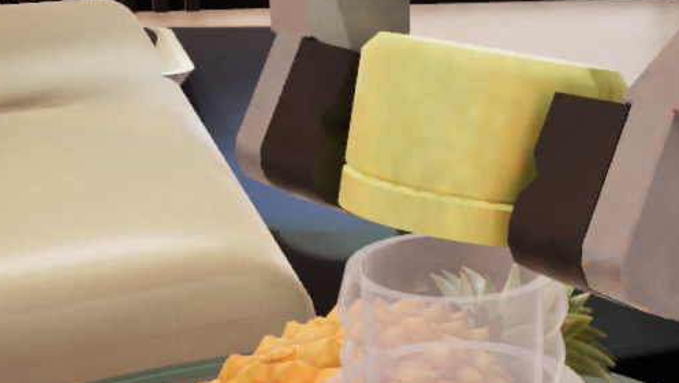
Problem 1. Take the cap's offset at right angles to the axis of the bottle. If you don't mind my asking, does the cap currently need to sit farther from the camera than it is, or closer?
farther

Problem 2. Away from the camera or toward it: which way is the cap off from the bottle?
toward

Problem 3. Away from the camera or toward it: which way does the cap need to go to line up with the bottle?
away

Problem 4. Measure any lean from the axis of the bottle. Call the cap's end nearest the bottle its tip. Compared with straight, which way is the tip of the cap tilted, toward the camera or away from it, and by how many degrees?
Toward the camera, 8°

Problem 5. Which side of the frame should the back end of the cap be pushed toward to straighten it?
Left

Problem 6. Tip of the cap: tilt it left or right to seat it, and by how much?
Right by 8°

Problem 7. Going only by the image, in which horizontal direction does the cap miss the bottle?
Rightward

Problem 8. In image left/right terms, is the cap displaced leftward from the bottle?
No
